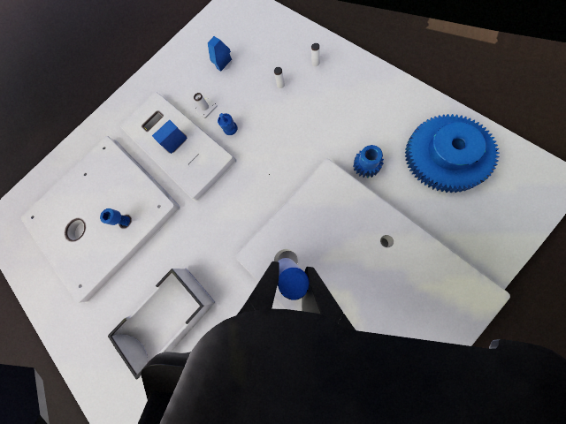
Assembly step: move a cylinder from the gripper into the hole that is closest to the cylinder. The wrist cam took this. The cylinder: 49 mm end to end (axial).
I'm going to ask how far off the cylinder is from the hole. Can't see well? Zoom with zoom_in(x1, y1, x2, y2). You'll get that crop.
zoom_in(230, 220, 330, 320)
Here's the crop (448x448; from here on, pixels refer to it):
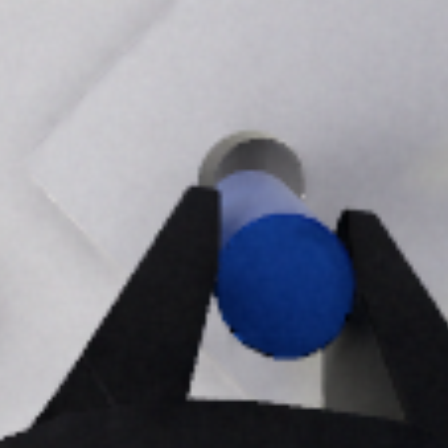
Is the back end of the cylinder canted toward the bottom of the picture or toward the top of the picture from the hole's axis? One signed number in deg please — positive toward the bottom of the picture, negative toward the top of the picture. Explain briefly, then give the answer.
Leading end at (251, 223)
30 mm back along its center line: (270, 256)
If it were straight, that would be at (219, 218)
The difference has a component of 38.0 px toward the bottom of the picture
At about 8.13 px/mm, that's 38.0 / 8.13 = 4.7 mm
Its back end leans asin(4.7 / 30) = 9° that way, so its leading end points toward the top of the picture
Answer: 9
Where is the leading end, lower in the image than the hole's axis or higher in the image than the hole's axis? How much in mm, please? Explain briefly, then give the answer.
Leading end at (251, 223), hole at (250, 183)
Gap along the axis ≈ 8.9 mm
Pushed straight in, it lands at (258, 224)
Its miss has a component of 40.5 px toward the bottom of the picture
Scale that way ≈ 6.31 px/mm
Offset = 40.5 / 6.31 = 6.4 mm
Answer: 6.4 mm lower
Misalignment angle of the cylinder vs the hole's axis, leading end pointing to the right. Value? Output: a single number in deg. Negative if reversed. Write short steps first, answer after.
Leading end at (251, 223)
30 mm back along its center line: (270, 256)
If it were straight, that would be at (219, 218)
The difference has a component of 49.7 px to the right
At about 7.81 px/mm, that's 49.7 / 7.81 = 6.4 mm
Its back end leans asin(6.4 / 30) = 12° that way, so its leading end points to the left
Answer: -12
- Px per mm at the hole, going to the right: 6.1
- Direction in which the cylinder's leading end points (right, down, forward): [-0.07, 0.09, 0.99]
